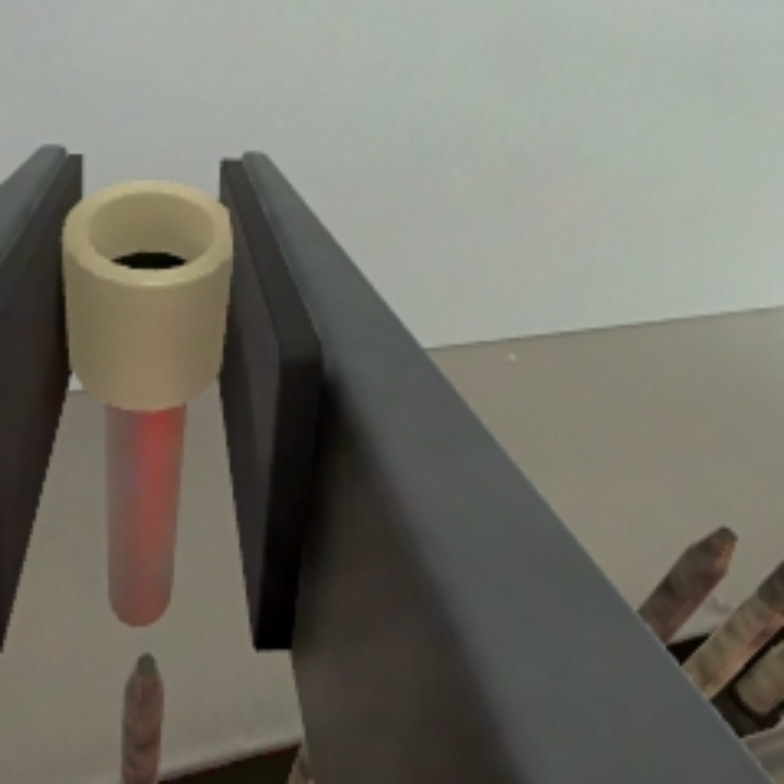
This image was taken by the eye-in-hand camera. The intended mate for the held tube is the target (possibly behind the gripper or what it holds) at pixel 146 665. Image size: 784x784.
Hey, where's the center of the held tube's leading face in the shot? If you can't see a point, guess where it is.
[140, 590]

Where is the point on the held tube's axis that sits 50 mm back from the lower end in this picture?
[145, 420]

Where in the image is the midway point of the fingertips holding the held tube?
[152, 243]

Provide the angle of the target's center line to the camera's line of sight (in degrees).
22 degrees

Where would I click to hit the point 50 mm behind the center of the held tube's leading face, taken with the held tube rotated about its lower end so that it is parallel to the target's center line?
[148, 413]

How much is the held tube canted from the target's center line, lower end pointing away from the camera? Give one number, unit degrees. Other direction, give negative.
+2

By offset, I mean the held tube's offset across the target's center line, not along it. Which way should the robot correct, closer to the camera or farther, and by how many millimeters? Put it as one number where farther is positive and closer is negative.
-2.9 mm

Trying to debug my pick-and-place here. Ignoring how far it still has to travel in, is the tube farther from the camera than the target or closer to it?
Farther

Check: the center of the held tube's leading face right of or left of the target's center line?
left
